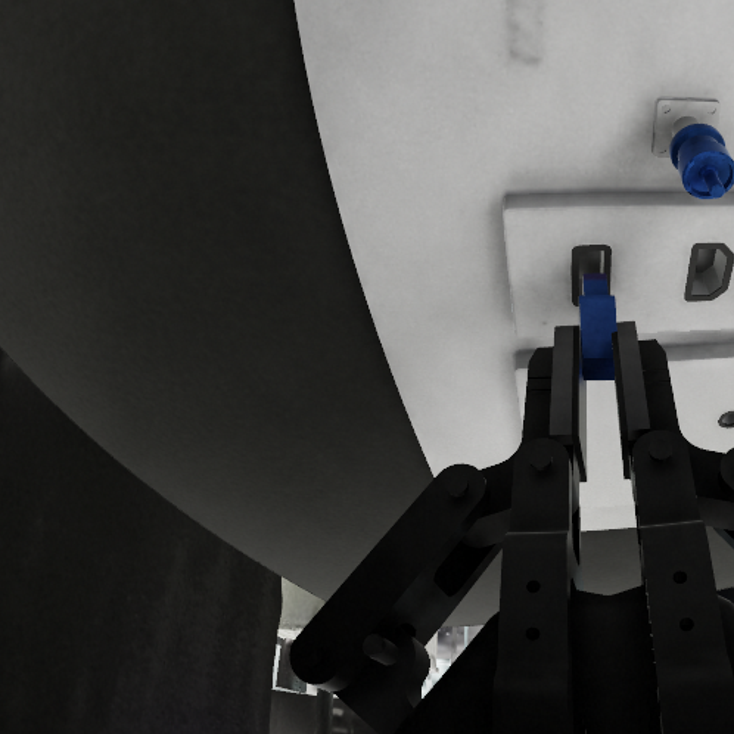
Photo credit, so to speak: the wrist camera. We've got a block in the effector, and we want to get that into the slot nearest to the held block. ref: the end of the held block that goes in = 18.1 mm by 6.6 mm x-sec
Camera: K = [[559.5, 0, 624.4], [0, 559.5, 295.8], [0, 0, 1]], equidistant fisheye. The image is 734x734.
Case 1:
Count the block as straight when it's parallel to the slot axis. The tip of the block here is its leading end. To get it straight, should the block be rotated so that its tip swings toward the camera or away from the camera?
Away from the camera

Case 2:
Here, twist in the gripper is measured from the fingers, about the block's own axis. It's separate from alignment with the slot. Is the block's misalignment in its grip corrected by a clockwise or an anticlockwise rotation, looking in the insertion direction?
Anticlockwise
